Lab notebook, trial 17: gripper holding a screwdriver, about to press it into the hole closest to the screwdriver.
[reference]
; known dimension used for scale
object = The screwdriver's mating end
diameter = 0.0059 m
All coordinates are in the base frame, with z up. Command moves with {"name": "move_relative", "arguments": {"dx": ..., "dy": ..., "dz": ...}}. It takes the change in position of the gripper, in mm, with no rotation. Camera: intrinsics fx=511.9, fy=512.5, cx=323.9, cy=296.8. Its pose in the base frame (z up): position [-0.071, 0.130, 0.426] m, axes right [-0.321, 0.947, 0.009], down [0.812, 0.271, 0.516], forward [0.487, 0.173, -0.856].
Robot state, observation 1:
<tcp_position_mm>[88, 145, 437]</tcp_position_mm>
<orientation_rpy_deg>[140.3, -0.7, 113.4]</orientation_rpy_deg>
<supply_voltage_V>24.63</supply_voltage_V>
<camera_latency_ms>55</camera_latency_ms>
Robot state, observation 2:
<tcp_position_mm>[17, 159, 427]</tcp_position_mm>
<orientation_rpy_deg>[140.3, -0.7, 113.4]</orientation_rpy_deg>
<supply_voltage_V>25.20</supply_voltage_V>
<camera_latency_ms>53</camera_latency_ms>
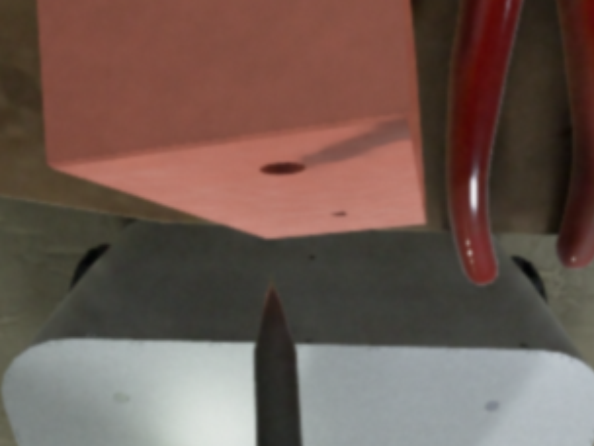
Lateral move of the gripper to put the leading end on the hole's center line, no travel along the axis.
{"name": "move_relative", "arguments": {"dx": -1, "dy": 3, "dz": -1}}
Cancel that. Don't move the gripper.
{"name": "move_relative", "arguments": {"dx": 0, "dy": 0, "dz": 0}}
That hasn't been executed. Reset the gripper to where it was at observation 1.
{"name": "move_relative", "arguments": {"dx": 71, "dy": -14, "dz": 10}}
